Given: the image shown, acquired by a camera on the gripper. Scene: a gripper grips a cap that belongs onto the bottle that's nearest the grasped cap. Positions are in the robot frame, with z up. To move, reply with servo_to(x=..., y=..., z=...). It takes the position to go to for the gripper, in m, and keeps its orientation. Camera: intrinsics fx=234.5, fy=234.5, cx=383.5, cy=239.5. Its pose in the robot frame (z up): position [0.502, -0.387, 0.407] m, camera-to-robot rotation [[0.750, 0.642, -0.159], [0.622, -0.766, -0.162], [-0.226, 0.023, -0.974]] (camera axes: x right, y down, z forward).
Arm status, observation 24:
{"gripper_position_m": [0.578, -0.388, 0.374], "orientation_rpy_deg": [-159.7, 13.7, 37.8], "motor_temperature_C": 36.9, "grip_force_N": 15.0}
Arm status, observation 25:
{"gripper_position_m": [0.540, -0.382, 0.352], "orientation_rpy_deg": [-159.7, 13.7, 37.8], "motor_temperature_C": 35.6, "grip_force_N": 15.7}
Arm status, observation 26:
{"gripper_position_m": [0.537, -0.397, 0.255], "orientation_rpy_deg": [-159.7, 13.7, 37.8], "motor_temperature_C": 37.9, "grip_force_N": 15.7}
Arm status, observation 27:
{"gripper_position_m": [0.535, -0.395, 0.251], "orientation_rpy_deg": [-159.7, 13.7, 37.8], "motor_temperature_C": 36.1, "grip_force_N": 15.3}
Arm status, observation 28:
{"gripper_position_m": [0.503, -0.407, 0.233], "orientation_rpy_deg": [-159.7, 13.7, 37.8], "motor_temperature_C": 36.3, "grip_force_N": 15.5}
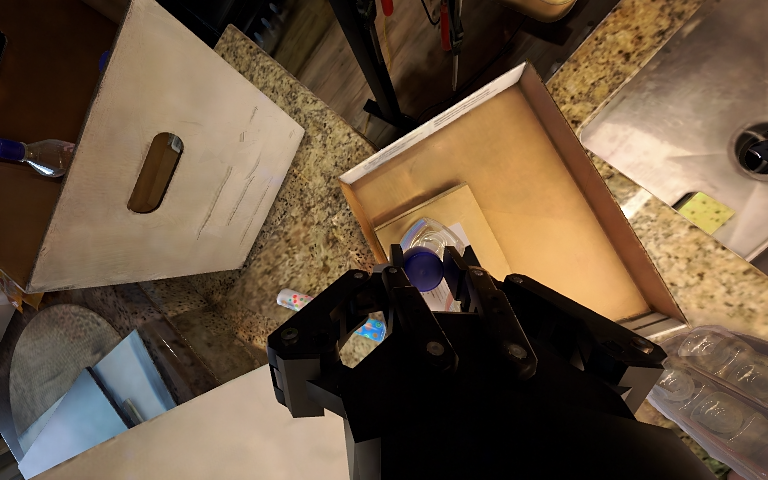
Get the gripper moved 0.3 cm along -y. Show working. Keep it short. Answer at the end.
Now at [0.503, -0.407, 0.233]
Move by [0.000, -0.003, 0.000]
x: 0.503 + 0.000 = 0.503
y: -0.407 - 0.003 = -0.410
z: 0.233 + 0.000 = 0.233
Answer: servo_to(x=0.503, y=-0.410, z=0.233)
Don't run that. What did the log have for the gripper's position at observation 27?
[0.535, -0.395, 0.251]
